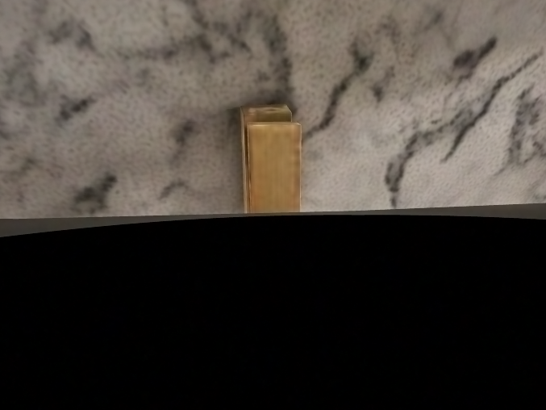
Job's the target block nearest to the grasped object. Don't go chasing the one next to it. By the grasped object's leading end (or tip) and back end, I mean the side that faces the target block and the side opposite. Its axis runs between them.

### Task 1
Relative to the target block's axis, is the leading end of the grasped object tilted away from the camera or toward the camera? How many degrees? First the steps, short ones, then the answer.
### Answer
If it were straight, the grasped object would be seen about 31° from end-on
It's seen about 18° from end-on
Its back end leans 31 - 18 = 13° toward the camera, so its leading end points away from the camera
So: Away, 13°

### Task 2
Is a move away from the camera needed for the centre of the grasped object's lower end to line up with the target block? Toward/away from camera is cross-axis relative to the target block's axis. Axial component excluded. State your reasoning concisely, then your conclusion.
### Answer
Leading end at (273, 194), target block at (267, 180)
Gap along the axis ≈ 12.2 mm
Pushed straight on, it lands at (268, 183)
Its miss has a component of 3.2 px away from the camera
Scale that way ≈ 1.59 px/mm
Offset = 3.2 / 1.59 = 2.0 mm
So: No

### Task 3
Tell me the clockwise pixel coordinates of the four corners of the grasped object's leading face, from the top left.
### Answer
(246, 122), (296, 121), (295, 255), (252, 258)

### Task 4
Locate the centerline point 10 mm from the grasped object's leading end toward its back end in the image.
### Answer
(275, 199)

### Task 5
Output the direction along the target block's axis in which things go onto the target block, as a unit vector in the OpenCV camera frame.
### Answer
[-0.22, -0.56, 0.80]

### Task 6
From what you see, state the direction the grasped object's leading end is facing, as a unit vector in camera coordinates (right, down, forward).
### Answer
[-0.14, -0.36, 0.92]

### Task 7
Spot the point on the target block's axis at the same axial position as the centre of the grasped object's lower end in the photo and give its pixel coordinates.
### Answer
(271, 190)
